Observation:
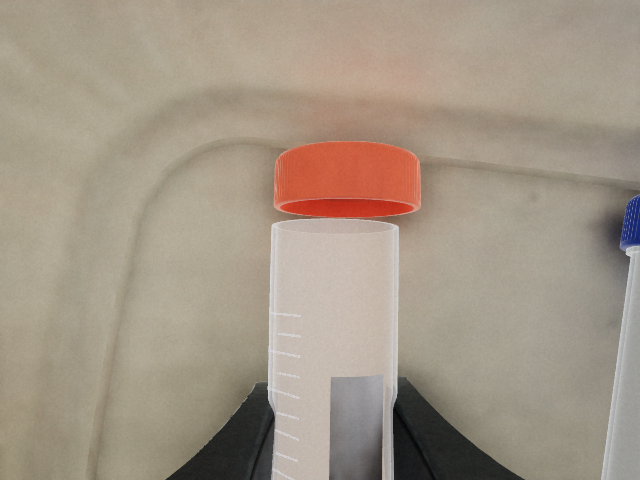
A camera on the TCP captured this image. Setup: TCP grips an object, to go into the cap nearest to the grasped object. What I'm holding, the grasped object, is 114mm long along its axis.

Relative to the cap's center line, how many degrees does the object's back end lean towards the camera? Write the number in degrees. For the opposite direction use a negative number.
+1
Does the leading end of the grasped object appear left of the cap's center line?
yes
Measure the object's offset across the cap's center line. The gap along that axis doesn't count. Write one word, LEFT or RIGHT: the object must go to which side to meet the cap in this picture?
RIGHT
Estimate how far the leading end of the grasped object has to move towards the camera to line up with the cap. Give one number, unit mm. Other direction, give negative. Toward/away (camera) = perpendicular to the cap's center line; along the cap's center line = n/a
-1.5
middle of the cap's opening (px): (346, 209)
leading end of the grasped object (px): (334, 227)
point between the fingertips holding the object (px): (330, 413)
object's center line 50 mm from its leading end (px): (331, 446)
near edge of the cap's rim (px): (347, 198)
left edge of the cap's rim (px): (279, 208)
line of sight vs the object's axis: 83°
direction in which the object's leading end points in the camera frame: [0.02, -1.00, 0.09]
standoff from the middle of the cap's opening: 4.6 mm
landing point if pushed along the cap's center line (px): (335, 208)
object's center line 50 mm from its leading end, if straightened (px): (332, 444)
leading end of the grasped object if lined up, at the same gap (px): (346, 228)
